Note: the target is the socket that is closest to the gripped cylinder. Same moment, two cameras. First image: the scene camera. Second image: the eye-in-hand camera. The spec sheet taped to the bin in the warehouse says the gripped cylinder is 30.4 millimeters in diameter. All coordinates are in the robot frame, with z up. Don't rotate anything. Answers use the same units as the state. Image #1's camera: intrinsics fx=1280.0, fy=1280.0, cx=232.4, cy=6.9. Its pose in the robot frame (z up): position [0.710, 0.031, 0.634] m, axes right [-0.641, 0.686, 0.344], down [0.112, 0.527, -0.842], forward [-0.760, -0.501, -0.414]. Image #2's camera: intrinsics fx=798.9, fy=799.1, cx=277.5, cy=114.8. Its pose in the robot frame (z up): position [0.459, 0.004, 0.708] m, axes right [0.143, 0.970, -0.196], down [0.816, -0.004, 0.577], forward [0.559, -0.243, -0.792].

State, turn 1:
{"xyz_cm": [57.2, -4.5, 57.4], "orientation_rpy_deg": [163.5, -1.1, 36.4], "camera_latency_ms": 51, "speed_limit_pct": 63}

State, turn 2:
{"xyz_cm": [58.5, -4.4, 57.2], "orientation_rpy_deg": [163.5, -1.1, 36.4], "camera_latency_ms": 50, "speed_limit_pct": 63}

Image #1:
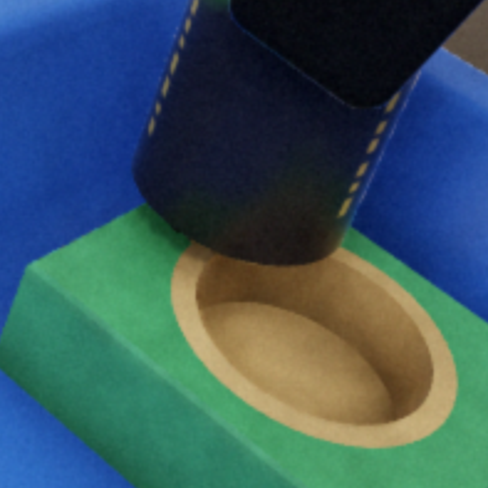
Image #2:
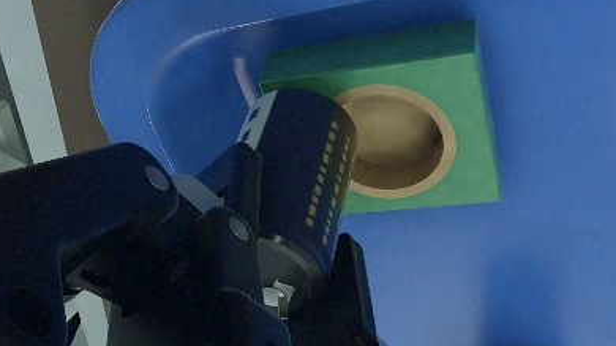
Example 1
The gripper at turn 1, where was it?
[57.2, -4.5, 57.4]
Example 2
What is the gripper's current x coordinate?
58.5
